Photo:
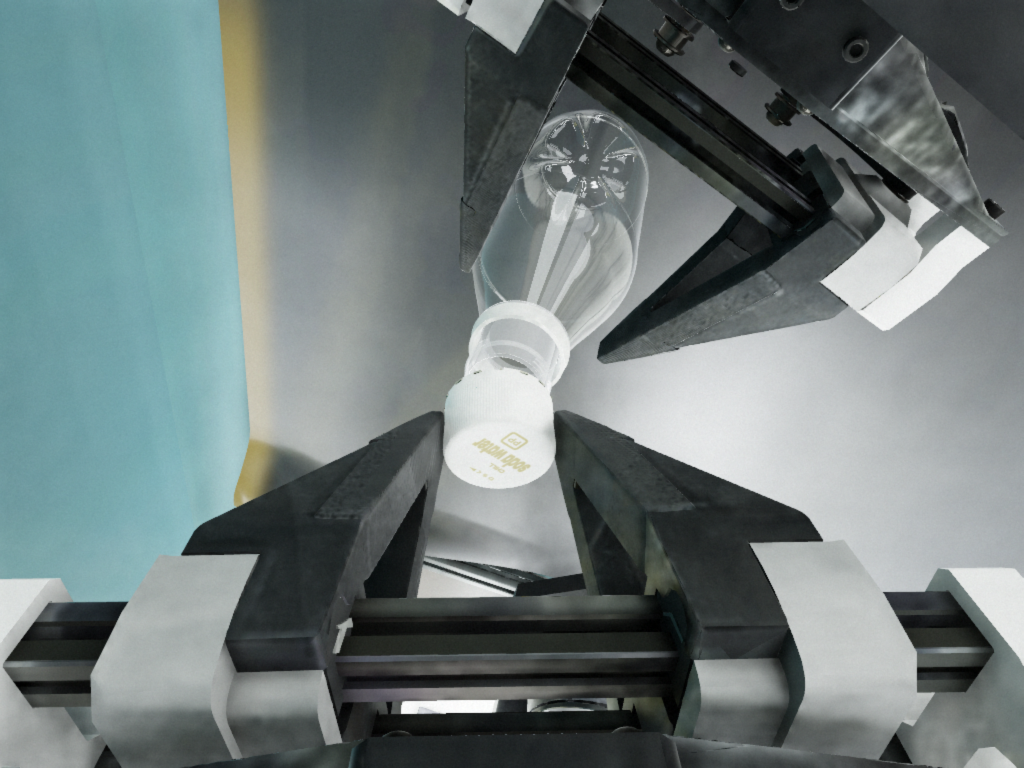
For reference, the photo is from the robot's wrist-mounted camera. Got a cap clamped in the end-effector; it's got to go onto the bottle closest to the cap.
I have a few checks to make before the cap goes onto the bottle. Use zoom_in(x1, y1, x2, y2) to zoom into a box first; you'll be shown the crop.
zoom_in(380, 270, 570, 460)
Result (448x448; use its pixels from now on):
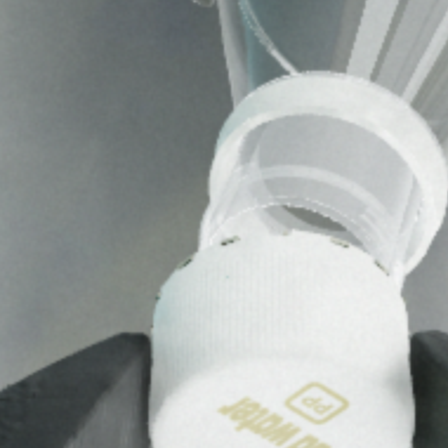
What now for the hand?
Tilt the cap's tail end 15° left and 2° toward the camera, pivoting on its leading end. Move the cap 1.6 mm toward the camera. Then slide it straight on.
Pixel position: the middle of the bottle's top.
[293, 278]
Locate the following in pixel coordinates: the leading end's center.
[280, 321]
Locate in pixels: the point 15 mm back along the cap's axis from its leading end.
[281, 418]
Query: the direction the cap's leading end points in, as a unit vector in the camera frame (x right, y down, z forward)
[-0.03, -0.70, 0.71]
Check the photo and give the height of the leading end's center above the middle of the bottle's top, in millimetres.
6.3 mm
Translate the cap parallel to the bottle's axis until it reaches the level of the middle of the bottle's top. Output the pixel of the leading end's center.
[292, 289]
